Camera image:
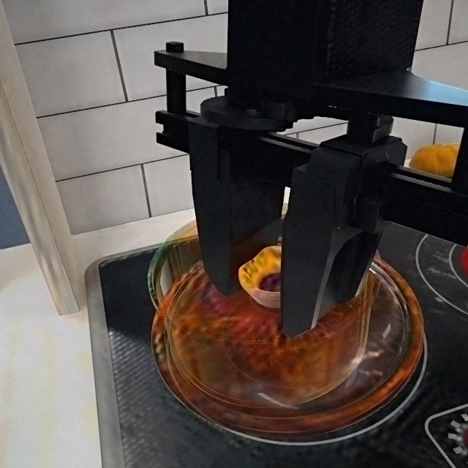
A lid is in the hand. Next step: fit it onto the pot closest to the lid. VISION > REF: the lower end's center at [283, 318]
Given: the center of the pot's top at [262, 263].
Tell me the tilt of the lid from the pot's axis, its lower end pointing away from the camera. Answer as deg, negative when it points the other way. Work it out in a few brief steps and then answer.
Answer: If it were straight, the lid would be seen about 47° from end-on
It's seen about 45° from end-on
Its tail end leans 47 - 45 = 2° towards the camera, so its lower end points away from the camera
Final answer: 2

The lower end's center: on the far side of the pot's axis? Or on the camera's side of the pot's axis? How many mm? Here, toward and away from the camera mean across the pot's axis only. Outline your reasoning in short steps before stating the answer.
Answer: Lower end at [283, 318], pot at [262, 263]
Gap along the axis ≈ 5.5 mm
Pushed straight on, it lands at [283, 331]
Its miss has a component of 68.6 px towards the camera
Scale that way ≈ 1.84 px/mm
Offset = 68.6 / 1.84 = 37.3 mm
Final answer: 37.3 mm to the camera's side

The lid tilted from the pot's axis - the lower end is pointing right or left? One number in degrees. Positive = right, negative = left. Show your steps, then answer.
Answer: Lower end at [283, 318]
20 mm back along its center line: [278, 270]
If it were straight, that would be at [280, 268]
The difference has a component of 2.2 px left
At about 3.42 px/mm, that's 2.2 / 3.42 = 0.6 mm
Its tail end leans asin(0.6 / 20) = 2° that way, so its lower end points right
Final answer: 2
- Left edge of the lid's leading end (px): [154, 328]
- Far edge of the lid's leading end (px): [276, 240]
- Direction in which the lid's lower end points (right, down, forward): [0.12, 0.81, 0.58]
